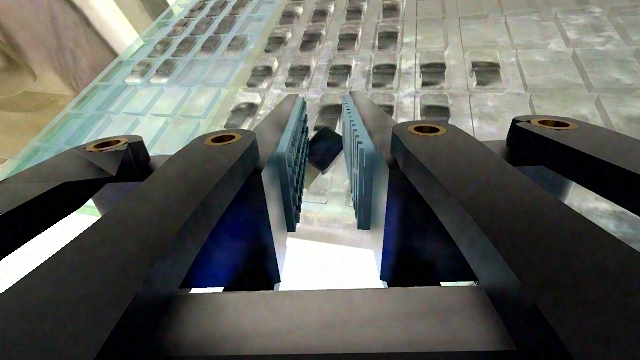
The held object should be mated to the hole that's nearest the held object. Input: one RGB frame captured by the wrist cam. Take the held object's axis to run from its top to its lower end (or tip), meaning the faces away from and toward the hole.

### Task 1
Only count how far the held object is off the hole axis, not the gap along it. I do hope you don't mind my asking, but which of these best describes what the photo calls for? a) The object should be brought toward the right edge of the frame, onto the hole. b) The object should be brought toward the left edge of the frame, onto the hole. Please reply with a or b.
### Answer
b
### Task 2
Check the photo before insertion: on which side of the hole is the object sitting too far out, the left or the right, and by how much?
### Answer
The right, 2.5 mm
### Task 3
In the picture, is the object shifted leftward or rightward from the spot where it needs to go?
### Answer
It's shifted rightward.
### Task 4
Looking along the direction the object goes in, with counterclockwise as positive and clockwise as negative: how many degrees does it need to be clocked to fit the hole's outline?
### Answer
28°
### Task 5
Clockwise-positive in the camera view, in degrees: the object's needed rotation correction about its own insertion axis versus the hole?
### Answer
-28°
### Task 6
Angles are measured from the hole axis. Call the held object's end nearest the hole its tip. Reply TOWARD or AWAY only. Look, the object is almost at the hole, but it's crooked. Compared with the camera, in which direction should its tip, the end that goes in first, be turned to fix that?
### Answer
TOWARD
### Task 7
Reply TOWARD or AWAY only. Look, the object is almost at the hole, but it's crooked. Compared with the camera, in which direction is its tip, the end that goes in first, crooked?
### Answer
AWAY
